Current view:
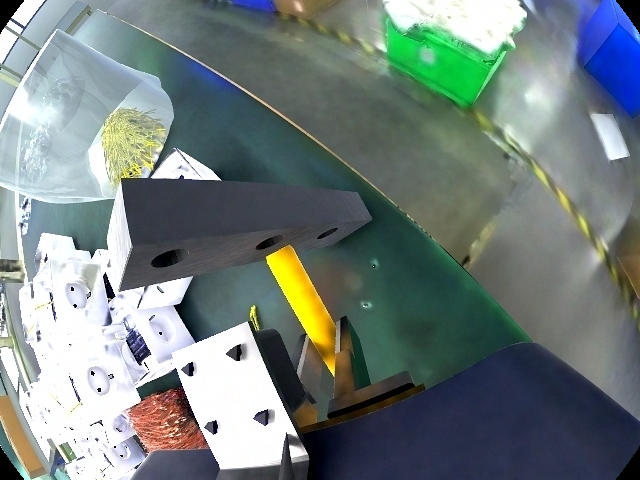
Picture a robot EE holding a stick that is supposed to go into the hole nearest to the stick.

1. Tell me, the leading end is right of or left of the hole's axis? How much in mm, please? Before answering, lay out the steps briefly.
Leading end at (277, 250), hole at (269, 242)
Gap along the axis ≈ 6.4 mm
Pushed straight in, it lands at (273, 241)
Its miss has a component of 4.0 px right
Scale that way ≈ 1.71 px/mm
Offset = 4.0 / 1.71 = 2.3 mm
Answer: 2.3 mm right
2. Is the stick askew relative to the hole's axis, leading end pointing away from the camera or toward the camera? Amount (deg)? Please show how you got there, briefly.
If it were straight, the stick would be seen about 77° from end-on
It's seen about 90° from end-on
Its back end leans 90 - 77 = 13° away from the camera, so its leading end points toward the camera
Answer: 13° toward
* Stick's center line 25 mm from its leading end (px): (298, 288)
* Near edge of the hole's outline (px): (267, 238)
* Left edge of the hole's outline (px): (255, 249)
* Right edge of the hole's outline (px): (283, 236)
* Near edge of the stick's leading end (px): (278, 250)
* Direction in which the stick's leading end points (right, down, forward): [-0.47, -0.88, -0.04]
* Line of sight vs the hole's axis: 75°
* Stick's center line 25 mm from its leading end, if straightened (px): (296, 290)
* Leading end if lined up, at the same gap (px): (274, 252)
